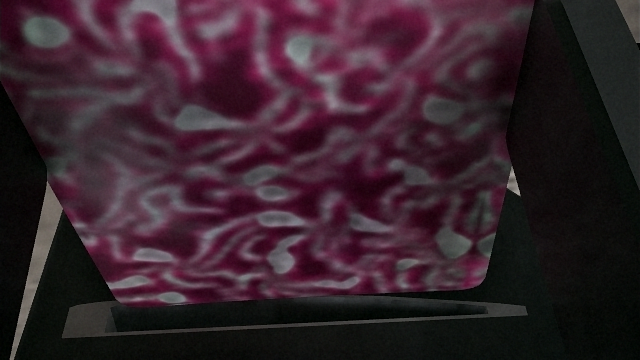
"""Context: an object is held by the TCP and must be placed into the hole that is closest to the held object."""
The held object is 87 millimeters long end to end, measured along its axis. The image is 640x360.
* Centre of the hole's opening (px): (300,307)
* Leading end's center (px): (301,297)
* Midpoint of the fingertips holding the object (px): (265,100)
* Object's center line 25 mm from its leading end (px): (286,202)
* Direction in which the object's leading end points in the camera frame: [0.06, 0.64, 0.77]
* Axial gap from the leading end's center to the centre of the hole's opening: 6 mm
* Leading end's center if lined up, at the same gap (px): (300,286)
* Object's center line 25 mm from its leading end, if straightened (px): (302,186)
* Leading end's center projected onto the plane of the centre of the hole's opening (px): (300,319)
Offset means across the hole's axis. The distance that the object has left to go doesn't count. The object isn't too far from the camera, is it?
No, it isn't.
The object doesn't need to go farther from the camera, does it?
Yes, it does.
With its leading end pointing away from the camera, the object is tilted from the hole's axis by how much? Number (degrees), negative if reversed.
+6
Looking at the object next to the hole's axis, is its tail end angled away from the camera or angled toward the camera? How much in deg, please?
6° toward
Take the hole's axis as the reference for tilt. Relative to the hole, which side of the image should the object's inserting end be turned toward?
Left
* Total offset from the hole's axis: 2 mm
